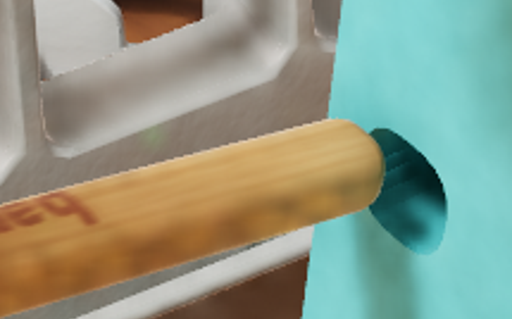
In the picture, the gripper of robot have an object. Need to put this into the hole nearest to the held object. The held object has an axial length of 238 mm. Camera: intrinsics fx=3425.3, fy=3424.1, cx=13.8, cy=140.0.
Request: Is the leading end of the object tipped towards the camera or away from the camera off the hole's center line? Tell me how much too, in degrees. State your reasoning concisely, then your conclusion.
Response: If it were straight, the object would be seen about 56° from end-on
It's seen about 49° from end-on
Its back end leans 56 - 49 = 7° towards the camera, so its leading end points away from the camera
Answer: away, 7 degrees
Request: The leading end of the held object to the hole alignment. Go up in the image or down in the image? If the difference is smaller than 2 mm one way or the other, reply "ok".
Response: down
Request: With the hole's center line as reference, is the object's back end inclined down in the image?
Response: no
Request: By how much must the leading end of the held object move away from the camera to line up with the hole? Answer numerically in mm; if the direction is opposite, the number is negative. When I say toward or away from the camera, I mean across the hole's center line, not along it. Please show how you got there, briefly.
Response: Leading end at x=359, y=160, hole at x=402, y=191
Gap along the axis ≈ 1.1 mm
Pushed straight in, it lands at x=370, y=156
Its miss has a component of 15.0 px away from the camera
Scale that way ≈ 7.22 px/mm
Offset = 15.0 / 7.22 = 2.1 mm
Answer: -2.1
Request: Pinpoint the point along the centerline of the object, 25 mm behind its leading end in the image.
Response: x=115, y=228
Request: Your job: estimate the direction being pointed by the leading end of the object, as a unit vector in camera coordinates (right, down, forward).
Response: [0.79, -0.20, 0.58]
